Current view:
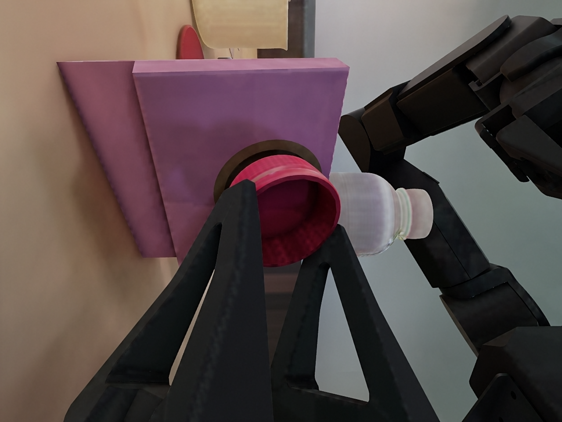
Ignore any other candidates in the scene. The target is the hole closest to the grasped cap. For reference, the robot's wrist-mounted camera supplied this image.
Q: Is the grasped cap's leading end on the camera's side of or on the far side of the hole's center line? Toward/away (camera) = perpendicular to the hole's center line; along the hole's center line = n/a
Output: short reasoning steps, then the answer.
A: Leading end at [273, 198], hole at [270, 190]
Gap along the axis ≈ 18.0 mm
Pushed straight in, it lands at [262, 173]
Its miss has a component of 18.3 px towards the camera
Scale that way ≈ 1.76 px/mm
Offset = 18.3 / 1.76 = 10.4 mm
So: camera's side
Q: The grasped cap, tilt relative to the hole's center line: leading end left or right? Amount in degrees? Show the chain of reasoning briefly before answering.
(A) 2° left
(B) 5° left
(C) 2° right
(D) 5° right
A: Leading end at [273, 198]
10 mm back along its center line: [281, 212]
If it were straight, that would be at [279, 214]
The difference has a component of 2.1 px right
At about 2.67 px/mm, that's 2.1 / 2.67 = 0.8 mm
Its tail end leans asin(0.8 / 10) = 5° that way, so its leading end points left
So: B
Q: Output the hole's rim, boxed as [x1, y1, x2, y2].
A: [224, 149, 313, 224]
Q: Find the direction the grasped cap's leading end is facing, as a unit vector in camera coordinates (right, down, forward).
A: [-0.33, -0.58, 0.75]
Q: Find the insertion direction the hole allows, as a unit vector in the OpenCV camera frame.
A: [-0.27, -0.63, 0.73]
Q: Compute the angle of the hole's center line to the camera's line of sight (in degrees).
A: 39°
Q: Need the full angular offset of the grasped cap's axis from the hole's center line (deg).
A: 5°
